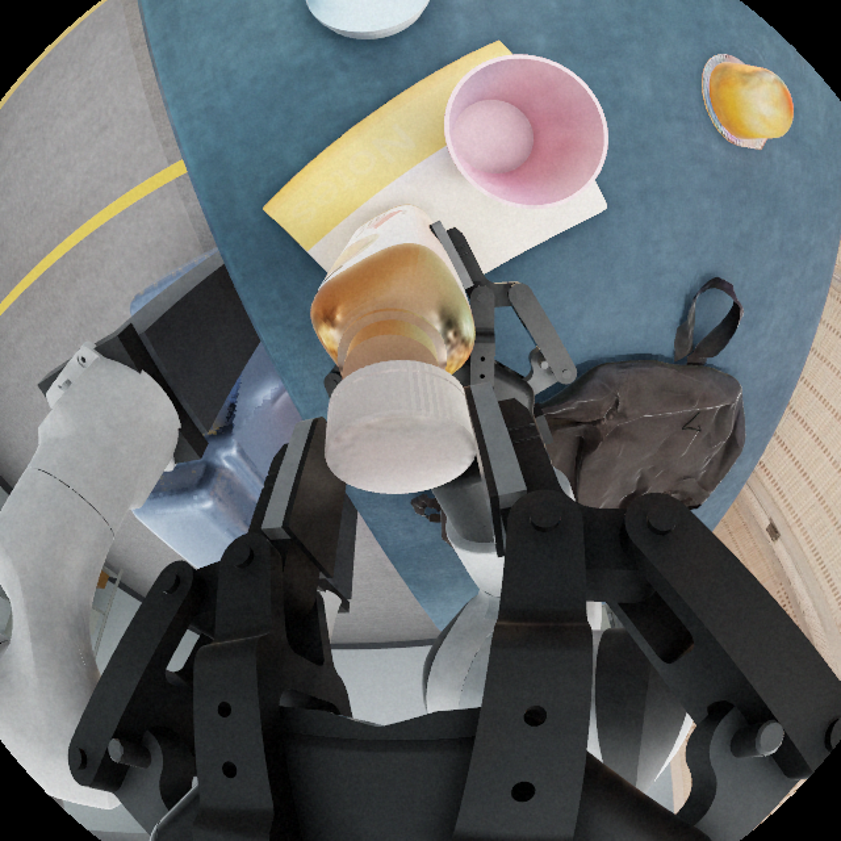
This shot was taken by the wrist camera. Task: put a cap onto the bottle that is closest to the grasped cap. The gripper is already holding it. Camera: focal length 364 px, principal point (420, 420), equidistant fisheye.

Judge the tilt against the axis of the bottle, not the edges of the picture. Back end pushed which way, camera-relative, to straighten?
Toward the camera.

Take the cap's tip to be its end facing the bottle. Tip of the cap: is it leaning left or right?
Left.

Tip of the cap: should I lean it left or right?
Right.

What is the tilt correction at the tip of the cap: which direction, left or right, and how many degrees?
Right, 4°

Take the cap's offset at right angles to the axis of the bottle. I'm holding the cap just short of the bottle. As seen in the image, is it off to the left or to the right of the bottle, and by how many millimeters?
To the right, 2.6 mm

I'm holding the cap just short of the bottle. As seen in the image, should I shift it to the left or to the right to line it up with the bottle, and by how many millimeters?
To the left, 2.6 mm

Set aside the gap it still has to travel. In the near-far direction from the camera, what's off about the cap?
It's too near the camera.

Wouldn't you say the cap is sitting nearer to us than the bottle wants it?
Yes
